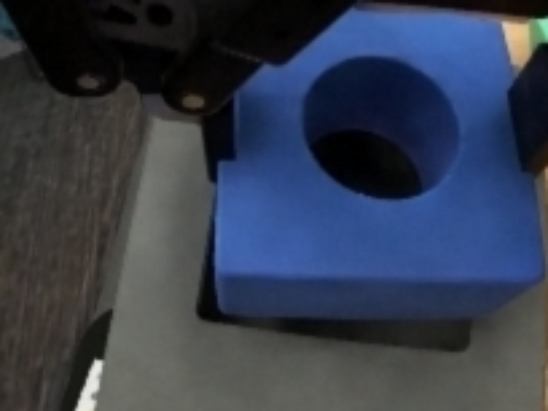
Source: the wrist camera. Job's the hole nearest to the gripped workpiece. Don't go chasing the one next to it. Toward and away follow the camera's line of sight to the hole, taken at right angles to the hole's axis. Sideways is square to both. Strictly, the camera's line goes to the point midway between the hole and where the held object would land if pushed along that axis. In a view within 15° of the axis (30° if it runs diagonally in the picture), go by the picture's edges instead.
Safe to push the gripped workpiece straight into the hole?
Not yet. Turn the gripped workpiece 6° clockwise, as seen from its tail end. Shift the gripped workpiece 4.9 mm toward the viewer. Then push it straight in.
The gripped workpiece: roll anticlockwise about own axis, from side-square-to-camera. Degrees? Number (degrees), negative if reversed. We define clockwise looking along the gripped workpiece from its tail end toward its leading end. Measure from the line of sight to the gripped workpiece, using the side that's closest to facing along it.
22
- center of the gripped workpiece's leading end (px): (355, 189)
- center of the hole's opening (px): (348, 206)
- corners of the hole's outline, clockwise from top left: (234, 75), (474, 109), (470, 354), (192, 319)
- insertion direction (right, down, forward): [0.03, 0.36, 0.93]
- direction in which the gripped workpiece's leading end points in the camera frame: [0.03, 0.39, 0.92]
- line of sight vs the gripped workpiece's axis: 26°
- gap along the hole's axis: 2.0 mm
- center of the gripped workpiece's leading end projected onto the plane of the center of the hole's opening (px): (354, 192)
